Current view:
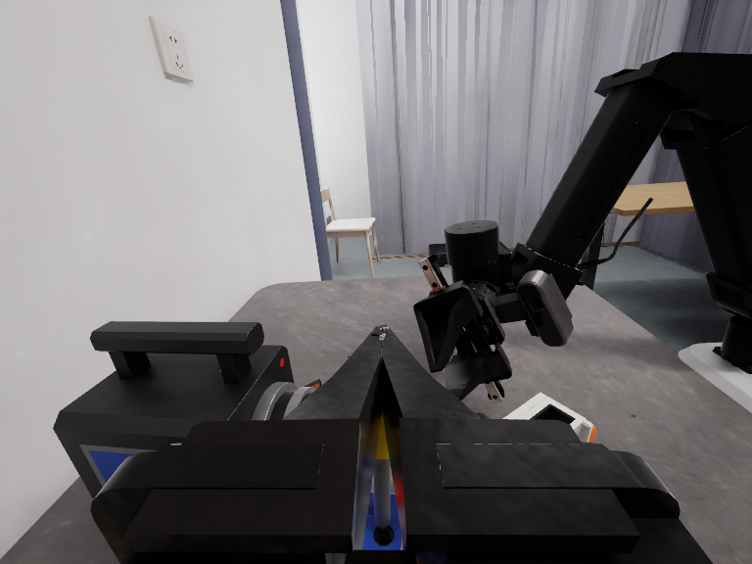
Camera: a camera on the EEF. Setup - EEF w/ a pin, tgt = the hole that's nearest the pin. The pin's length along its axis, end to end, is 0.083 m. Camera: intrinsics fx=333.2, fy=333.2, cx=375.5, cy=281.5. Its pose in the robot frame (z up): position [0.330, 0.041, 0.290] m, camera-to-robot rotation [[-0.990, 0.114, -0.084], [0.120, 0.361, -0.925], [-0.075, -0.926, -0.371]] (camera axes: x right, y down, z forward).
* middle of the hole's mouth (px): [383, 534]
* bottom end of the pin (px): [382, 524]
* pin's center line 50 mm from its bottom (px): [381, 445]
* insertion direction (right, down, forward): [0.07, 0.93, 0.37]
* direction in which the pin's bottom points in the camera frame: [0.02, 0.91, 0.41]
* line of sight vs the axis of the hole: 31°
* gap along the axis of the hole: 1.2 mm
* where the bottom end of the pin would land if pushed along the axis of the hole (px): [382, 526]
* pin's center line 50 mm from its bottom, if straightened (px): [374, 442]
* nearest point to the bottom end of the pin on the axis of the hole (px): [383, 533]

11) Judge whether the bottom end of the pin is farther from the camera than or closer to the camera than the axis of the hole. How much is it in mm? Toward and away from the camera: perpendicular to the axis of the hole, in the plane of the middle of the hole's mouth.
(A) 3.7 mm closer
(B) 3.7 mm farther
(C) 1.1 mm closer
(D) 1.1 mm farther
B

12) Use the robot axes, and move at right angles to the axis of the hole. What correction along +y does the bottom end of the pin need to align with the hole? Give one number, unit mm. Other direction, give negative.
3.7

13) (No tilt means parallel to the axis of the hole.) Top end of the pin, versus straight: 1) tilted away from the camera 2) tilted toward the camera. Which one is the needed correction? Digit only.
1

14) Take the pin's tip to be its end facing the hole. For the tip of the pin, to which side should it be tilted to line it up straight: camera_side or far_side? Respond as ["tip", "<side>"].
["tip", "camera_side"]

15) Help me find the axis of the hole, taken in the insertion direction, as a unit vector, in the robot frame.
[0.00, 0.00, -1.00]
